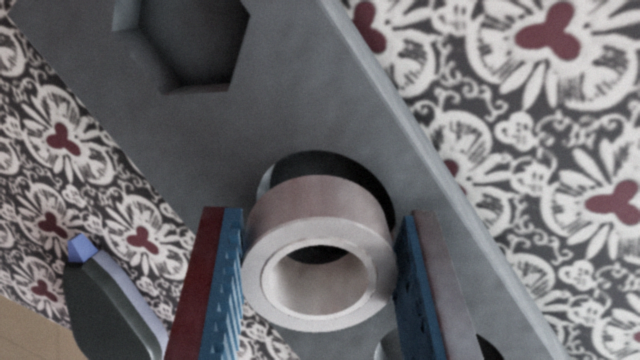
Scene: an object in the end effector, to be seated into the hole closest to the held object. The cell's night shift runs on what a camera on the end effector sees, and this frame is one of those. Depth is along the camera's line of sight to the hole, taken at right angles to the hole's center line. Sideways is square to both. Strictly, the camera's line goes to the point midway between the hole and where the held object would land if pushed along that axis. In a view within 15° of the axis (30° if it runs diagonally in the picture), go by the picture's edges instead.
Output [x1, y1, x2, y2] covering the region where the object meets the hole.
[180, 110, 430, 360]
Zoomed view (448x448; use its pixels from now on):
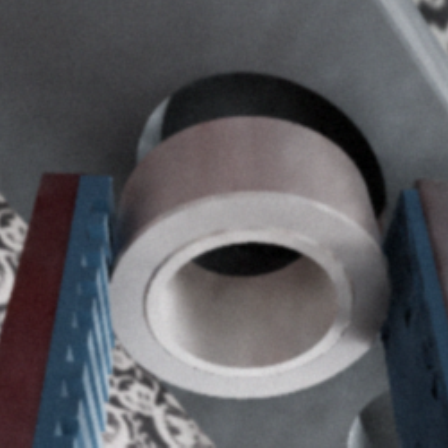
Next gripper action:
Tilt the object's back end 19.0° left, pivoting on its leading end. Then guide it straight in.
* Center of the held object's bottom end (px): (245, 220)
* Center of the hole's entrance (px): (256, 192)
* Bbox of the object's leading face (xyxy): [119, 114, 369, 308]
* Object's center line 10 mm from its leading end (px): (247, 264)
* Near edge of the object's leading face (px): (295, 121)
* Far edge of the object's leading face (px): (202, 304)
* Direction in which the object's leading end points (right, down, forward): [-0.04, -0.54, 0.84]
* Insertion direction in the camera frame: [0.27, -0.43, 0.86]
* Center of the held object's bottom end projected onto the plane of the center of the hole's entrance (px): (259, 193)
